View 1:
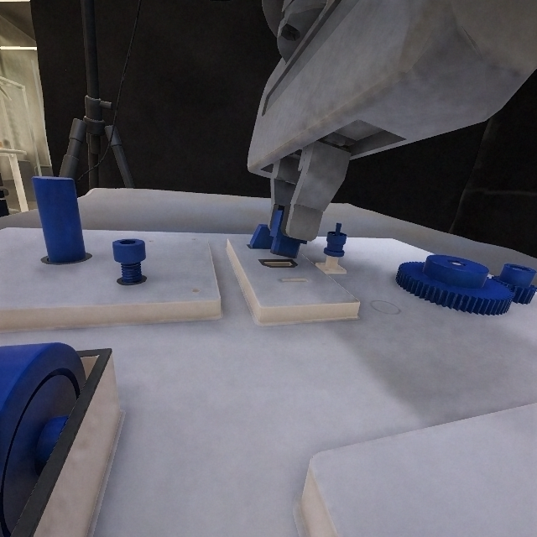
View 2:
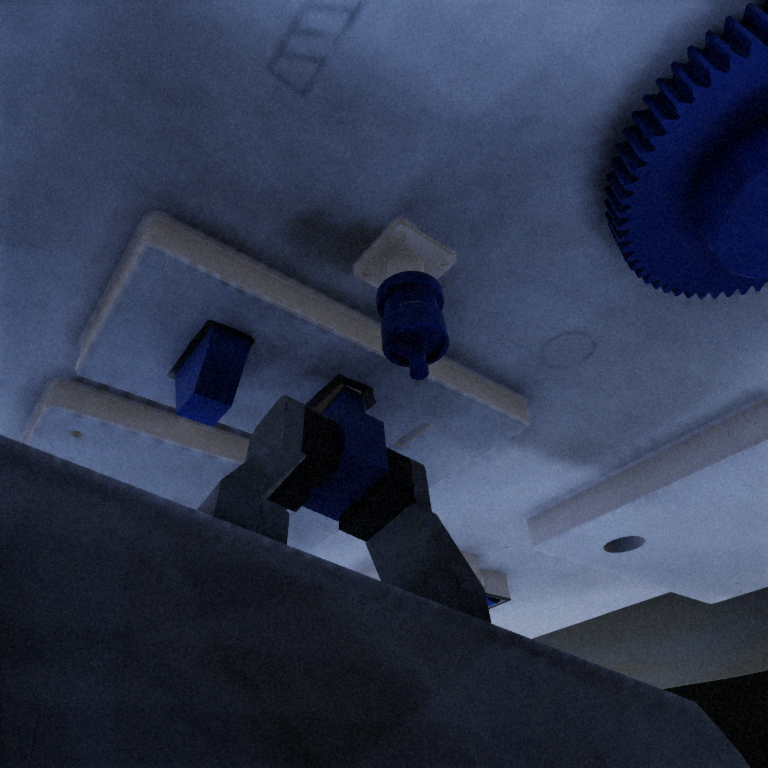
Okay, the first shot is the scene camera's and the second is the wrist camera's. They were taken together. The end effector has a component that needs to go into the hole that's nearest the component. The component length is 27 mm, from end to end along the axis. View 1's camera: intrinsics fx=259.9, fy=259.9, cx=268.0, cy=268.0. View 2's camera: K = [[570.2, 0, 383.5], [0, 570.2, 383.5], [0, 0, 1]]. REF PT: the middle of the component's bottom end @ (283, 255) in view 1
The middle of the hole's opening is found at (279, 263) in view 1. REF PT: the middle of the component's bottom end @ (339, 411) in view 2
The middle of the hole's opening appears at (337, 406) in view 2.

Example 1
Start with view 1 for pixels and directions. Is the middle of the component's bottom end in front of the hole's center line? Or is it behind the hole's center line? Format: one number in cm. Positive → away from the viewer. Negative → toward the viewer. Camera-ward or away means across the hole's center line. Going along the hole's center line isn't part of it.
0.26
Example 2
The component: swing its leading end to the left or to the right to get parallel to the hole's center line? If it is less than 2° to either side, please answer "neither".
Right
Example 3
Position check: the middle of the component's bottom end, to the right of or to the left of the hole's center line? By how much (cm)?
Right, 0.24 cm
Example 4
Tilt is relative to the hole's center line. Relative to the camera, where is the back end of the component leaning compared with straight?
Away from the camera
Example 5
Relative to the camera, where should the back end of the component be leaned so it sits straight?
Toward the camera
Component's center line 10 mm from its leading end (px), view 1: (287, 240)
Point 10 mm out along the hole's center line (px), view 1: (280, 248)
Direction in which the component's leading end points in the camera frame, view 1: [-0.23, 0.96, 0.17]
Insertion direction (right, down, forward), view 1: [-0.09, 0.93, 0.35]
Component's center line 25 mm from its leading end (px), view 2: (340, 481)
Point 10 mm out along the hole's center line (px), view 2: (338, 436)
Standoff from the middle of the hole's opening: 0.44 cm
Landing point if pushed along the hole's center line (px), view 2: (339, 398)
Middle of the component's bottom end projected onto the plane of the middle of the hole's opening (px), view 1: (282, 262)
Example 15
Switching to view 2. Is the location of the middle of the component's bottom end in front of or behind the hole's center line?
In front
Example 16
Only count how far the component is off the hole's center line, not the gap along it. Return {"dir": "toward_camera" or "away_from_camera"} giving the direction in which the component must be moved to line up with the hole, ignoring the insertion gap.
{"dir": "away_from_camera"}
